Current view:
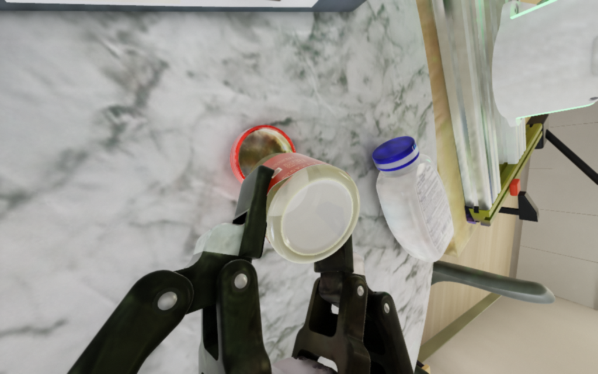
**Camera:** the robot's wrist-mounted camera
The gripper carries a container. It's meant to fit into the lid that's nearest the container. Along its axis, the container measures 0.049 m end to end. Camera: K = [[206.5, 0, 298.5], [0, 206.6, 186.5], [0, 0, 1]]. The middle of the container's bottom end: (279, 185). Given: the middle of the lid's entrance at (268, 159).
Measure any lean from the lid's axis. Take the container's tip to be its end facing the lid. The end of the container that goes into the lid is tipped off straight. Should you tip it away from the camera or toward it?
toward

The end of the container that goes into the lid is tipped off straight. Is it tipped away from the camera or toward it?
away

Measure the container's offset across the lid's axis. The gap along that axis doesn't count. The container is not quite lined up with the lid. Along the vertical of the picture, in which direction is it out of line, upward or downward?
Downward

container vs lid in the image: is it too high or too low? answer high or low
low

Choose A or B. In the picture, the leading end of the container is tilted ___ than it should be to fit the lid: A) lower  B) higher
B

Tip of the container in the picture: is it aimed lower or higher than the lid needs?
higher
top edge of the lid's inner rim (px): (269, 127)
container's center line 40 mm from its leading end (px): (310, 211)
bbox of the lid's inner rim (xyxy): [238, 127, 295, 189]
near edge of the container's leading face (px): (246, 184)
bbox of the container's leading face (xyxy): [246, 153, 308, 216]
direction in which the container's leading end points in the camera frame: [-0.43, -0.29, 0.86]
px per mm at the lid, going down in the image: 1.5
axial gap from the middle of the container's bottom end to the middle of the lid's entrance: 14 mm
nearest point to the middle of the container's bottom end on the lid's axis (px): (278, 158)
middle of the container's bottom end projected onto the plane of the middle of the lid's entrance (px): (270, 184)
